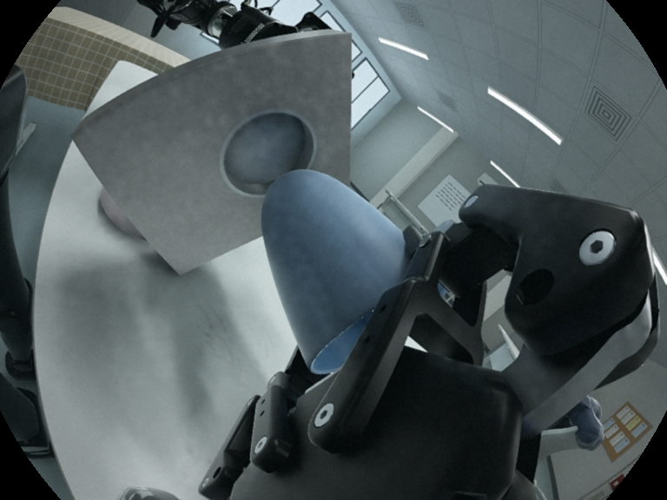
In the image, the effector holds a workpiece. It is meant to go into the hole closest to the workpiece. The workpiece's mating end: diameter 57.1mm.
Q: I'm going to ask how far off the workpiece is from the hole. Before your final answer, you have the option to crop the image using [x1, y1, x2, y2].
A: [160, 10, 510, 360]
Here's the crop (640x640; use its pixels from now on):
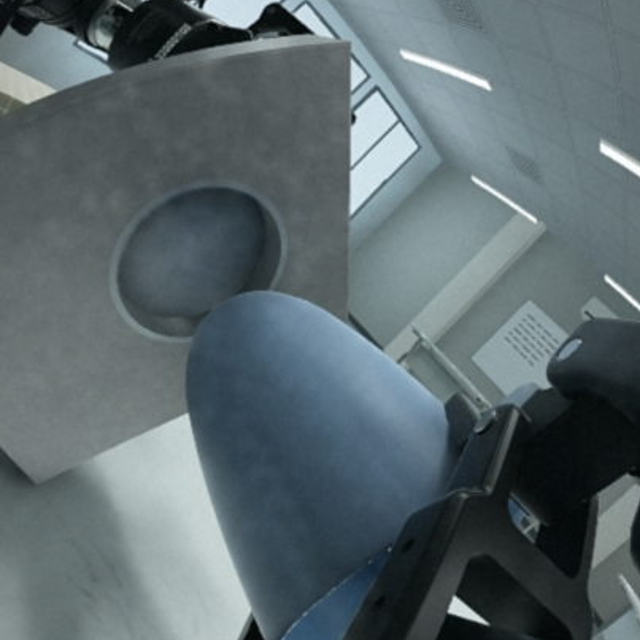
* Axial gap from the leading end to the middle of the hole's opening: 13.6 mm
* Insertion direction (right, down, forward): [-0.48, -0.72, 0.50]
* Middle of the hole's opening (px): (202, 267)
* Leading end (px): (247, 344)
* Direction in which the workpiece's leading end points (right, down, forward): [-0.46, -0.68, 0.57]
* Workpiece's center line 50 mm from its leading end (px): (305, 431)
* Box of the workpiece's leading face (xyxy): [187, 288, 303, 392]

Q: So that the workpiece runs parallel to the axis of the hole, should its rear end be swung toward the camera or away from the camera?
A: Away

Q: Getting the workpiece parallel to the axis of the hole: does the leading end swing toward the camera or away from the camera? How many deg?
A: Toward, 5°
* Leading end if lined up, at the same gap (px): (214, 286)
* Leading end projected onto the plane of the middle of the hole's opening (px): (235, 324)

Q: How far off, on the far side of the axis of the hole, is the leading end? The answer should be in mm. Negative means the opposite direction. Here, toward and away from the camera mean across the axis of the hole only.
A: +32.1
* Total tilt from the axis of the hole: 5°
